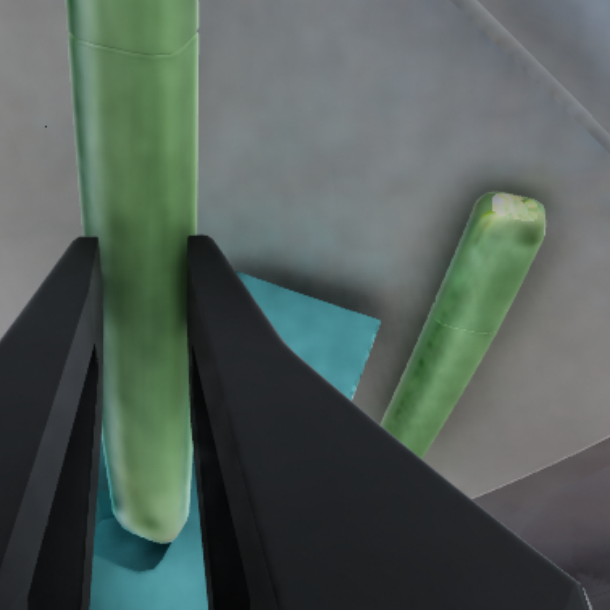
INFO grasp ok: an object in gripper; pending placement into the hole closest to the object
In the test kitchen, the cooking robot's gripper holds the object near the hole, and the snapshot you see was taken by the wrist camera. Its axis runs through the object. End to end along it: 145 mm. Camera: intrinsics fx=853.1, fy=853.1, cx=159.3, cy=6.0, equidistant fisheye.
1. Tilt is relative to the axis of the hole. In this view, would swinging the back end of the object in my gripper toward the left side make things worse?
No
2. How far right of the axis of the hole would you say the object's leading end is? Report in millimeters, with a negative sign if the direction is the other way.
6
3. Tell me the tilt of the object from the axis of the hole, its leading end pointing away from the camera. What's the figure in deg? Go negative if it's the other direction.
-12
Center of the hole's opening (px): [124, 530]
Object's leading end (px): [151, 523]
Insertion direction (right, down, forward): [0.02, 0.80, 0.60]
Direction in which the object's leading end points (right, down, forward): [0.01, 0.91, 0.41]
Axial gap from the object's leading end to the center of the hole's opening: 3 mm
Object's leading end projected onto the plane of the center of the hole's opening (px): [151, 528]
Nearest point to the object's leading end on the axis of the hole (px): [123, 525]
